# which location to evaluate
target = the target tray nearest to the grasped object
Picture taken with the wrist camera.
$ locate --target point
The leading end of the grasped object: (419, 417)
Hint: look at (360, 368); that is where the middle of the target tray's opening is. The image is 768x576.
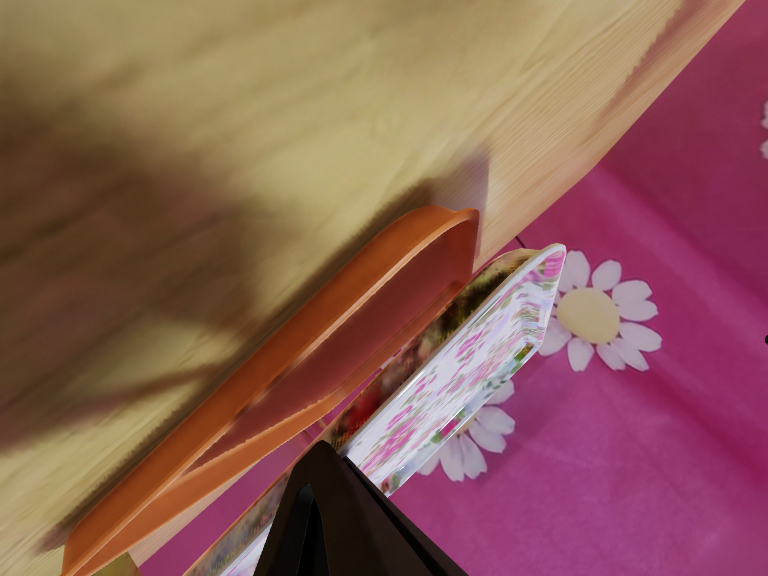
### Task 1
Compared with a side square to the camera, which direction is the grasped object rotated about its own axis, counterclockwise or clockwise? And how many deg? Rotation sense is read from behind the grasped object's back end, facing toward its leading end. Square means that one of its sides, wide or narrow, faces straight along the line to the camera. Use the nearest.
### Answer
14 degrees counterclockwise
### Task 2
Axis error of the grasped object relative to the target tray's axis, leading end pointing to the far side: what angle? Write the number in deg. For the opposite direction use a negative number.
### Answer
15
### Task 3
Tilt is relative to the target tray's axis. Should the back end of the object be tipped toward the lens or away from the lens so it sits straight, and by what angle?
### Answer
Away from the lens, 15°
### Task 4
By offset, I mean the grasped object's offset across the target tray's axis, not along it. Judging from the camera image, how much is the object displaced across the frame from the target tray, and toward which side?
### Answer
10.9 mm toward the right
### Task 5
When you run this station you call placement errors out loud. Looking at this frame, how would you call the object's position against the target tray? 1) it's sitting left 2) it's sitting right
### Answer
2
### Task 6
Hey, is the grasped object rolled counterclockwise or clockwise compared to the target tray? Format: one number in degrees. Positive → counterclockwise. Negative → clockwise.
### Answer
-2
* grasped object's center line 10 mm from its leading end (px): (429, 428)
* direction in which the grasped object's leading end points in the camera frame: [-0.62, -0.63, 0.46]
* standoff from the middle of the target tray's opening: 53.4 mm
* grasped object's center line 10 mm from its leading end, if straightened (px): (429, 428)
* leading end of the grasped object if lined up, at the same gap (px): (407, 427)
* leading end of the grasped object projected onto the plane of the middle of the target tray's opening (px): (371, 358)
